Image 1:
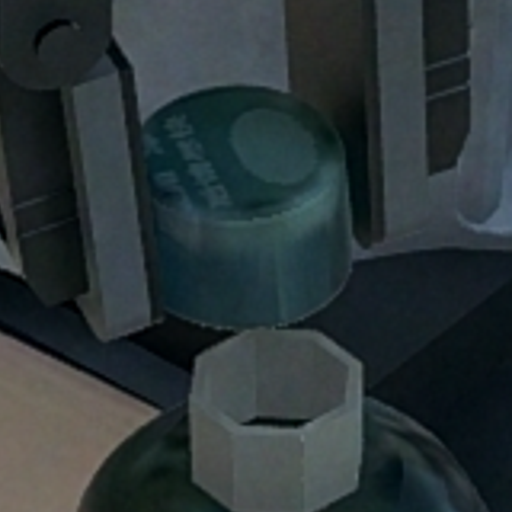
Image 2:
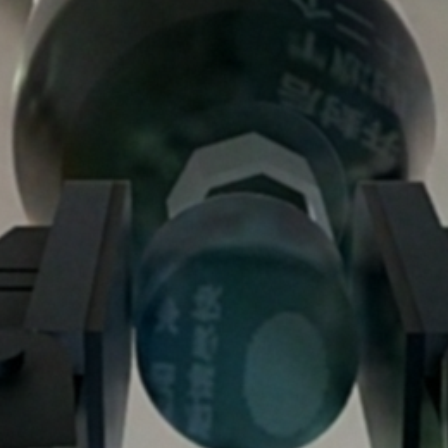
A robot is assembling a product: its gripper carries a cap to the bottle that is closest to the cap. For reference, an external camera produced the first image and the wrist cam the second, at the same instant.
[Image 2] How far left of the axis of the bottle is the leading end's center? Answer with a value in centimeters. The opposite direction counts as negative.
0.3

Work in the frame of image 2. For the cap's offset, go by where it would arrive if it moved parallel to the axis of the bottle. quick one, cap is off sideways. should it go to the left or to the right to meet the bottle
to the right
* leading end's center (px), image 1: (246, 262)
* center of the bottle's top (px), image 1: (275, 381)
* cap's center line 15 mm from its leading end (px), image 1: (236, 152)
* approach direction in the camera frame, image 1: [0.05, 0.73, 0.68]
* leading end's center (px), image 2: (241, 297)
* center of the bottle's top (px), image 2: (253, 239)
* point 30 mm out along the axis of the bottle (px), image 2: (283, 344)
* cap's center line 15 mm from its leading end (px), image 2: (247, 358)
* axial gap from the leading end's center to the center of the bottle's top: 1.8 cm
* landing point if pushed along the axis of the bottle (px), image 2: (228, 239)
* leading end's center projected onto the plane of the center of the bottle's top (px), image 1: (250, 389)

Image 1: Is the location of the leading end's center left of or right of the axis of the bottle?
left

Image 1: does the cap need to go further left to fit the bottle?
no

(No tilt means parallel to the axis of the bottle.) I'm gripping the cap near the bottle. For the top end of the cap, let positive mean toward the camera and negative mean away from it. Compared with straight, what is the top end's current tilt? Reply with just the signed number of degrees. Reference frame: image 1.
2

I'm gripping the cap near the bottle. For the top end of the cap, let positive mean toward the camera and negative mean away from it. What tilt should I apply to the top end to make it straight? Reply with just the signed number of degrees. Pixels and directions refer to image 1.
-2

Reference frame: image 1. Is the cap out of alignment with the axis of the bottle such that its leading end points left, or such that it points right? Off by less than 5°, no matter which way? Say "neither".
neither

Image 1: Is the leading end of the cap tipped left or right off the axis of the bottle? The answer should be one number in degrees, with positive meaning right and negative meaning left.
3
